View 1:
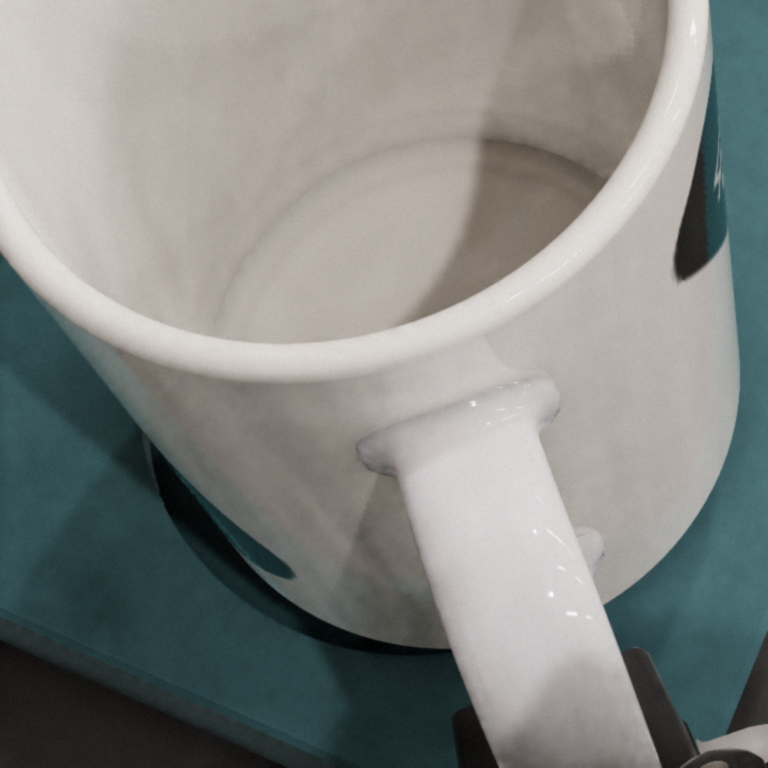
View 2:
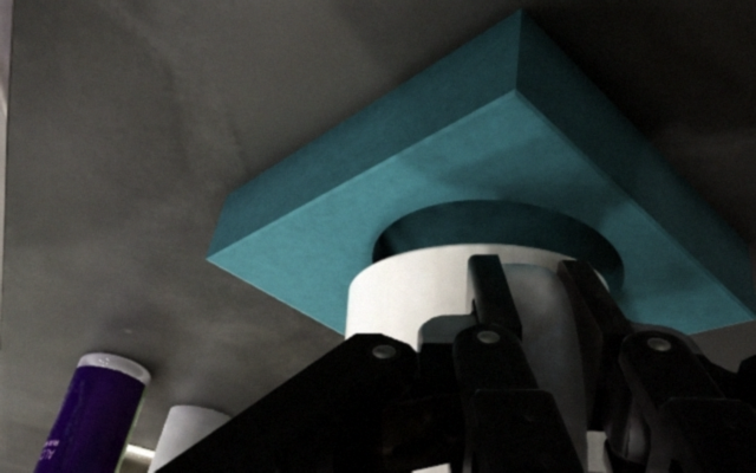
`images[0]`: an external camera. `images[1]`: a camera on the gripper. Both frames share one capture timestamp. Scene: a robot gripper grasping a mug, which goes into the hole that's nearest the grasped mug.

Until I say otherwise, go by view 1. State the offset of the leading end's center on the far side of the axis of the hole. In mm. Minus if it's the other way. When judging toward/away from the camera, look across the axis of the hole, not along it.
-3.9
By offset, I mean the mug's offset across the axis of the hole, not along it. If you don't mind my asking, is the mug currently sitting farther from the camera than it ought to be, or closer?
closer
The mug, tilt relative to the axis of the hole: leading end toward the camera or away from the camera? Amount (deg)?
6° toward
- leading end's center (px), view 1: [459, 383]
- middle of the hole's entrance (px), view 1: [410, 386]
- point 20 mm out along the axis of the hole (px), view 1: [407, 345]
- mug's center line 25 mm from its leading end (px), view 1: [432, 315]
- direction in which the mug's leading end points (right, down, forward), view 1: [0.19, 0.39, 0.90]
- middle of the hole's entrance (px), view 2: [494, 274]
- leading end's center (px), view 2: [475, 295]
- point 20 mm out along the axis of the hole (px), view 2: [489, 326]
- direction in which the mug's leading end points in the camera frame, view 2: [0.04, -0.90, 0.43]
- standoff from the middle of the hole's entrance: 12.7 mm
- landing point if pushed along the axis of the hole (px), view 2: [478, 263]
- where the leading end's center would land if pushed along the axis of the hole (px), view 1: [460, 408]
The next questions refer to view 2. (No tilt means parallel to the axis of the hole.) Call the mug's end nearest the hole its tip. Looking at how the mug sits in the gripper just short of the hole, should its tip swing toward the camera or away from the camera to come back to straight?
Its tip should swing 9° away from the camera.
